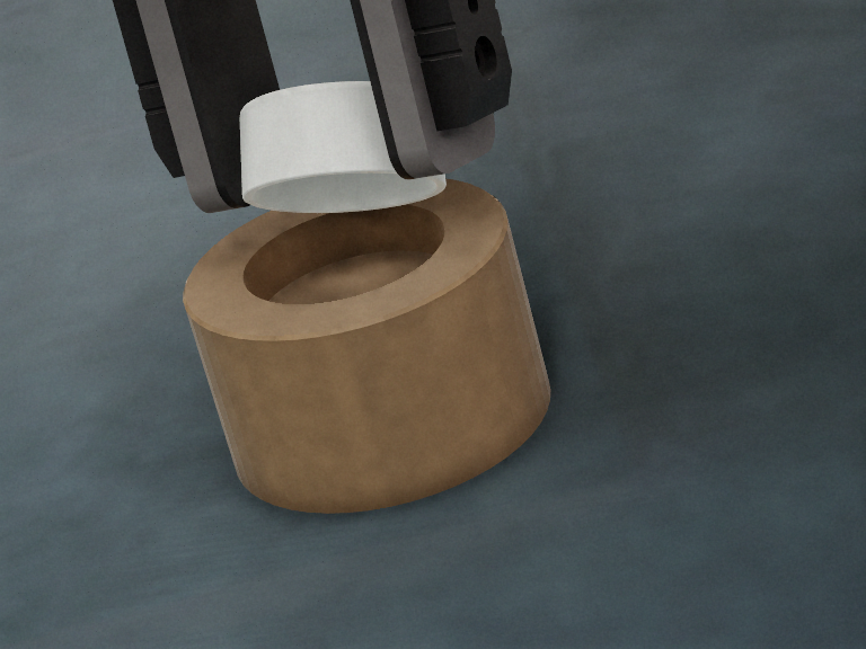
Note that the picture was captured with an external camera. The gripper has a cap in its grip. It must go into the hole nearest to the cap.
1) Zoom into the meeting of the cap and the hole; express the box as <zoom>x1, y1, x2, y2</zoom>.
<zoom>110, 0, 590, 480</zoom>
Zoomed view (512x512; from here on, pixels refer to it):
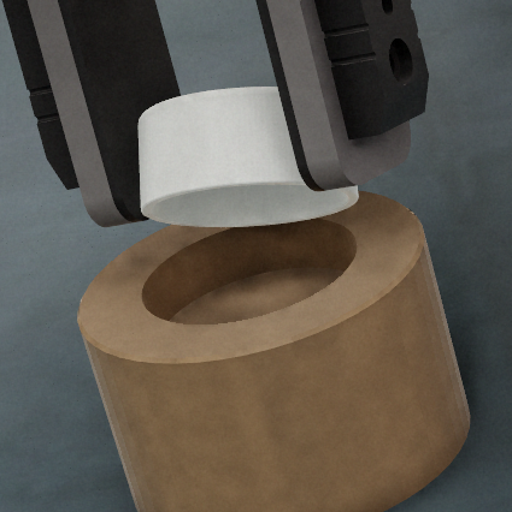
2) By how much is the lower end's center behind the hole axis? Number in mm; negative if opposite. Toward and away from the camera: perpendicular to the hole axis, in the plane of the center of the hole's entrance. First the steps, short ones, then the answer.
Lower end at (249, 205), hole at (249, 269)
Gap along the axis ≈ 10.4 mm
Pushed straight in, it lands at (267, 270)
Its miss has a component of 5.5 px toward the viewer
Scale that way ≈ 2.89 px/mm
Offset = 5.5 / 2.89 = 1.9 mm
Answer: -1.9
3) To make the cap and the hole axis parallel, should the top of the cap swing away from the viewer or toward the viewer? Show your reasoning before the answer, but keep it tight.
If it were straight, the cap would be seen about 67° from end-on
It's seen about 101° from end-on
Its top leans 101 - 67 = 34° away from the viewer, so its lower end points toward the viewer
Answer: Toward
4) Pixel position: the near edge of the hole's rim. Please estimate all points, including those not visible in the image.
(261, 315)
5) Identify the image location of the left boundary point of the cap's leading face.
(141, 213)
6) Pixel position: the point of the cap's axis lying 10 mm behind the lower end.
(245, 137)
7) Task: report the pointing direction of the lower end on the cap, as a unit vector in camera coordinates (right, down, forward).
[0.07, 0.99, -0.15]
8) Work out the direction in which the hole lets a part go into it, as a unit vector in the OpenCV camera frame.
[0.23, 0.86, 0.44]
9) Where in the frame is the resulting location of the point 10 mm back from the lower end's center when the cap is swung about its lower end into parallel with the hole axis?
(232, 143)
